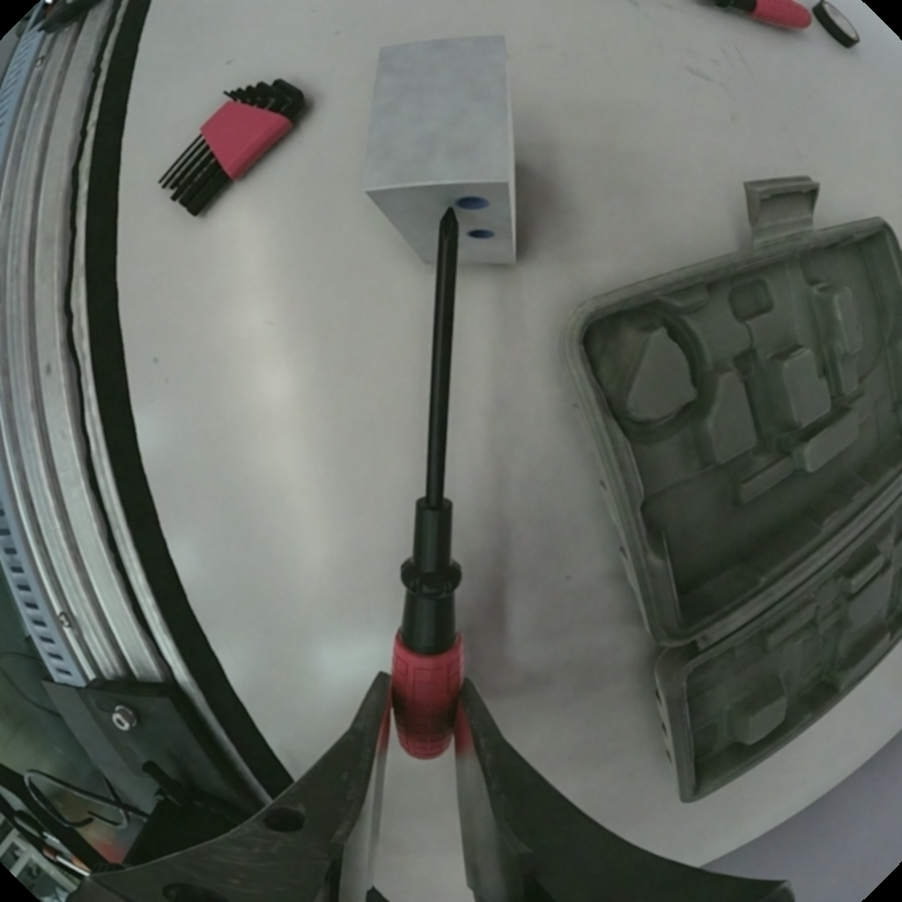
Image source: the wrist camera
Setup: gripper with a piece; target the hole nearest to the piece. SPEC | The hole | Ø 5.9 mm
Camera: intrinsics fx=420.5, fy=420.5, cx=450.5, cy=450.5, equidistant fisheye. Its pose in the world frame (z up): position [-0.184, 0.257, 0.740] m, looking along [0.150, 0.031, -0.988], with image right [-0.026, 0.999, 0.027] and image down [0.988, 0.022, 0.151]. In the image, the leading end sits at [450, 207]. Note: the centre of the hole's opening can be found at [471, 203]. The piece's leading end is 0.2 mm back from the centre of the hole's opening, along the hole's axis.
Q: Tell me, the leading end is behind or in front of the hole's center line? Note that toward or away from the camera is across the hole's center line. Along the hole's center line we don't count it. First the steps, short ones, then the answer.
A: Leading end at [450, 207], hole at [471, 203]
Gap along the axis ≈ 0.2 mm
Pushed straight in, it lands at [450, 206]
Its miss has a component of 3.9 px away from the viewer
Scale that way ≈ 1.9 px/mm
Offset = 3.9 / 1.9 = 2.1 mm
So: Behind

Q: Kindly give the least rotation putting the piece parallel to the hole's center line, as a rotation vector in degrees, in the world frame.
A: [0, -8, 2]

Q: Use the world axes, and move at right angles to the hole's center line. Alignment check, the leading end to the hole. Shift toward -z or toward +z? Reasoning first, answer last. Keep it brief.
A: Move to the right ≈ 4.4 mm, along [0.00, 1.00, 0.04]
Move away from the viewer ≈ -2.1 mm, along [0.00, 0.04, -1.00]
z: 4.4 × 0.04 + -2.1 × -1.0 = 2.3 mm
So: +z

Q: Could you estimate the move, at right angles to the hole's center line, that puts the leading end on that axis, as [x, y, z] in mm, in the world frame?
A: [0.0, 4.4, 2.3]

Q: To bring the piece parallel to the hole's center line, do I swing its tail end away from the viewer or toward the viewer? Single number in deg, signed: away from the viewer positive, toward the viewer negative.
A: -8

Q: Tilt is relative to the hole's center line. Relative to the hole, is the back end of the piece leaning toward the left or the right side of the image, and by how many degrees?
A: Toward the left side, 2 degrees

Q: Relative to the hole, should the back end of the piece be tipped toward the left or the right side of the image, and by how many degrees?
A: Toward the right side, 2 degrees
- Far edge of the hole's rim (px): [471, 208]
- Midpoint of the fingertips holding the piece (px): [427, 666]
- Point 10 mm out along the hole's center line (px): [470, 246]
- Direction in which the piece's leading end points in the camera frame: [0.06, -0.96, -0.29]
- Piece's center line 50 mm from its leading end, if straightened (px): [444, 439]
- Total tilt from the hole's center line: 8°
